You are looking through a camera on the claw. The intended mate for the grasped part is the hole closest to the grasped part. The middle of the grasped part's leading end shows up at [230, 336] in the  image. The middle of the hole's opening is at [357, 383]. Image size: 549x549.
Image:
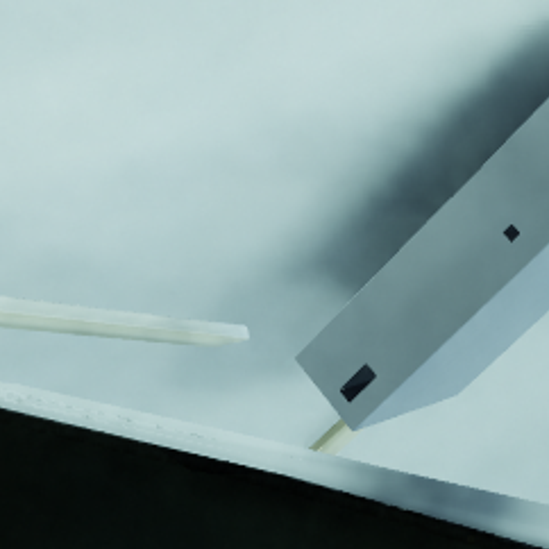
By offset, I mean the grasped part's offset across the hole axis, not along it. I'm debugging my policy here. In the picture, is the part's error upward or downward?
Upward
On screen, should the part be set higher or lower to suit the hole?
lower
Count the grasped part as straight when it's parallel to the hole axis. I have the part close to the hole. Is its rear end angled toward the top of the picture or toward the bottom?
Top
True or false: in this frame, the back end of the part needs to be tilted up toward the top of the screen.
False
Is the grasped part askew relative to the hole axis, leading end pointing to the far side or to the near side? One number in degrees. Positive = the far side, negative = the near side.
+8
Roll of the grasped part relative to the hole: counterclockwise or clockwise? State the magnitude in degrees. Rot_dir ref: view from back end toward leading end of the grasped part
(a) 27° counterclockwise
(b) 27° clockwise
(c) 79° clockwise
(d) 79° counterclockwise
b
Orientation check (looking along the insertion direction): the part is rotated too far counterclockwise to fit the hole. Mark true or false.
False
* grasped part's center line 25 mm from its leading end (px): [152, 327]
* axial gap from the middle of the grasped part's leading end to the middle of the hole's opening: 40.2 mm
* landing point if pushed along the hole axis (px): [351, 309]
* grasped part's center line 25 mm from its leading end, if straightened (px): [139, 357]
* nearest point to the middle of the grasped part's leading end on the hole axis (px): [238, 419]
